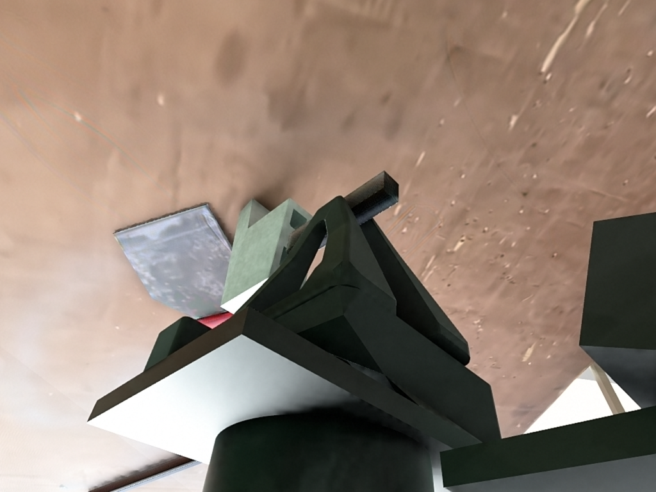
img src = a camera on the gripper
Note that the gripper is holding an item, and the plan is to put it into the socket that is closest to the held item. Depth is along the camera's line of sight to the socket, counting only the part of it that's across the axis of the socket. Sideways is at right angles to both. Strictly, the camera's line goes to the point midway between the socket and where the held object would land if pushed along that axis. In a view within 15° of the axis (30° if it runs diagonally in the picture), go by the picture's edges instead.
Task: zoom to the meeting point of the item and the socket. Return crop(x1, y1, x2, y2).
crop(240, 200, 340, 300)
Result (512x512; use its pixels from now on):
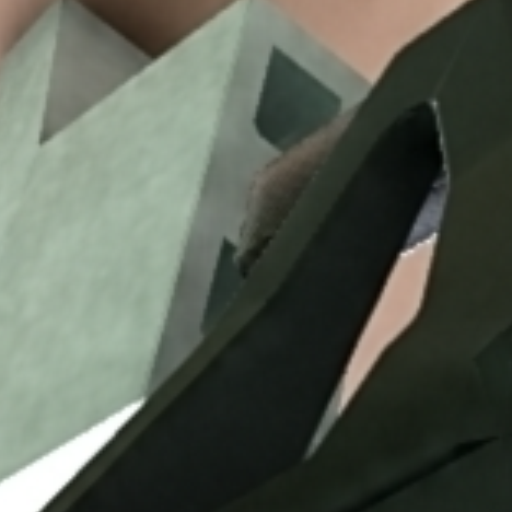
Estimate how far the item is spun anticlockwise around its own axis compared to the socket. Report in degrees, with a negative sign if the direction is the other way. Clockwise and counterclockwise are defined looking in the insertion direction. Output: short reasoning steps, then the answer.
Across its leading end, its midline runs from (243, 219) to (317, 272)
Matched to the socket, that would run from (243, 218) to (317, 273)
So it's rolled about 1° anticlockwise
So: 1
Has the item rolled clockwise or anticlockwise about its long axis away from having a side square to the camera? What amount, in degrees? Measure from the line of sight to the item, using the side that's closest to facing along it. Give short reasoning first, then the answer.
Across its leading end, its midline runs from (243, 219) to (317, 272)
Square to the camera, that would run from (254, 203) to (307, 289)
So it's rolled about 34° anticlockwise
So: 34 degrees anticlockwise
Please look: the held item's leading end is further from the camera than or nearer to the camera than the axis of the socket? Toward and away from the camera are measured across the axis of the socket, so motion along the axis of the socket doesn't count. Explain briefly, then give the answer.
Leading end at (280, 246), socket at (250, 314)
Gap along the axis ≈ 10.9 mm
Pushed straight in, it lands at (204, 294)
Its miss has a component of 28.1 px nearer to the camera
Scale that way ≈ 6.96 px/mm
Offset = 28.1 / 6.96 = 4.0 mm
So: Nearer
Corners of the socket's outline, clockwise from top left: (223, 236), (299, 291), (277, 393), (197, 338)
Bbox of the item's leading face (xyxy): [231, 172, 327, 321]
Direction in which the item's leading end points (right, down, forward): [-0.70, 0.40, 0.59]
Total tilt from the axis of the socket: 1 degree
